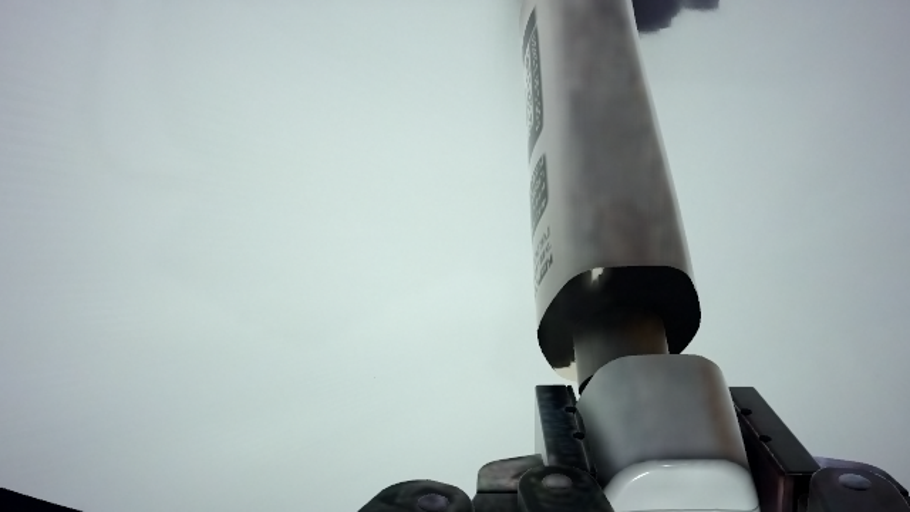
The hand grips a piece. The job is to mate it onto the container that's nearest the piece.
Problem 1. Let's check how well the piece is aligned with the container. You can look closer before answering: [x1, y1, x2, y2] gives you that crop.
[480, 232, 760, 512]
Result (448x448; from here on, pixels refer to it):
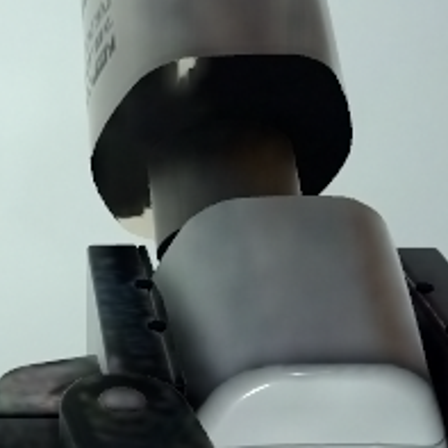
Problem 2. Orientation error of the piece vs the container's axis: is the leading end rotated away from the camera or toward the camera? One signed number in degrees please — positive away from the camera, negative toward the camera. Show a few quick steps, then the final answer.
If it were straight, the piece would be seen about 68° from end-on
It's seen about 52° from end-on
Its rear end leans 68 - 52 = 16° toward the camera, so its leading end points away from the camera
Answer: +16
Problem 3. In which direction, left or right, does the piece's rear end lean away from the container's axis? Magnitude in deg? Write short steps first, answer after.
Leading end at [268, 330]
10 mm back along its center line: [283, 401]
If it were straight, that would be at [281, 413]
The difference has a component of 3.9 px right
At about 8.97 px/mm, that's 3.9 / 8.97 = 0.4 mm
Its rear end leans asin(0.4 / 10) = 2° that way, so its leading end points left
Answer: Right, 2°
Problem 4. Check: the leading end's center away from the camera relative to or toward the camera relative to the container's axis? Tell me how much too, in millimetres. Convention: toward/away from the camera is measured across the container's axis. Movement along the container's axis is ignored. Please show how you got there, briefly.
Leading end at [268, 330], container at [232, 250]
Gap along the axis ≈ 7.9 mm
Pushed straight on, it lands at [259, 269]
Its miss has a component of 21.7 px away from the camera
Scale that way ≈ 3.54 px/mm
Offset = 21.7 / 3.54 = 6.1 mm
Answer: Away, 6.1 mm
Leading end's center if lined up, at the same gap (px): [241, 313]
